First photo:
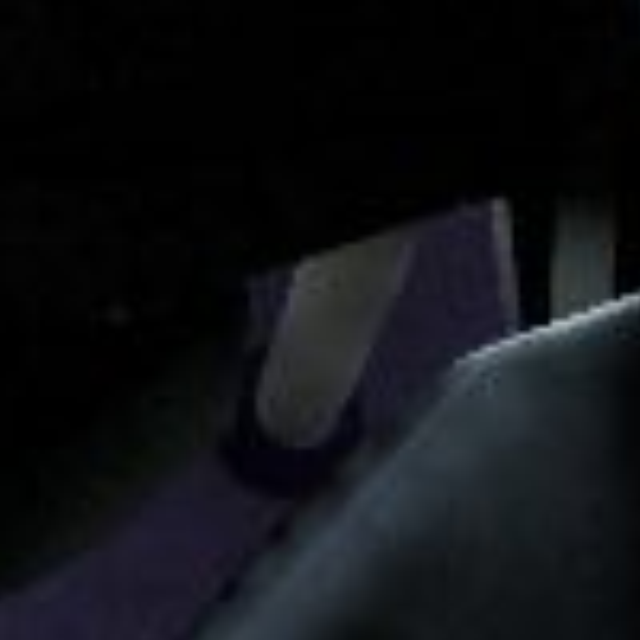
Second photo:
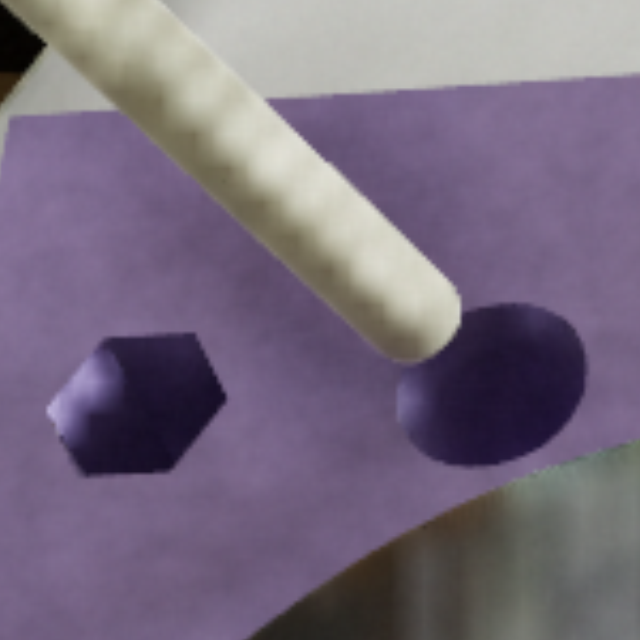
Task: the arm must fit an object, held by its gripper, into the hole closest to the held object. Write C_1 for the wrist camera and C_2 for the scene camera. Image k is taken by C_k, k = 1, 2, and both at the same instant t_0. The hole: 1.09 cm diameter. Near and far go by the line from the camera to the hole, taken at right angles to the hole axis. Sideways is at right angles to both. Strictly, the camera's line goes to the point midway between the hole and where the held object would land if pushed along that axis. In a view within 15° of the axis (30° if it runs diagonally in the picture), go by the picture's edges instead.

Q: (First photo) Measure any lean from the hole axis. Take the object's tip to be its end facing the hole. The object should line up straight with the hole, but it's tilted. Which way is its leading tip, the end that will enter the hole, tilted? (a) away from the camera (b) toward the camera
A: a
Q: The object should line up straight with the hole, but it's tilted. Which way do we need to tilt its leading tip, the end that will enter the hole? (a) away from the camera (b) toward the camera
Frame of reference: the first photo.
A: b
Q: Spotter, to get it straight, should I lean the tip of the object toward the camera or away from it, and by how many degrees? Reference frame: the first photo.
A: Toward the camera, 20.8°
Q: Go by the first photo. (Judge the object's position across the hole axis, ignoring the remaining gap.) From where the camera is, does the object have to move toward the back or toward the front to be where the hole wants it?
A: back
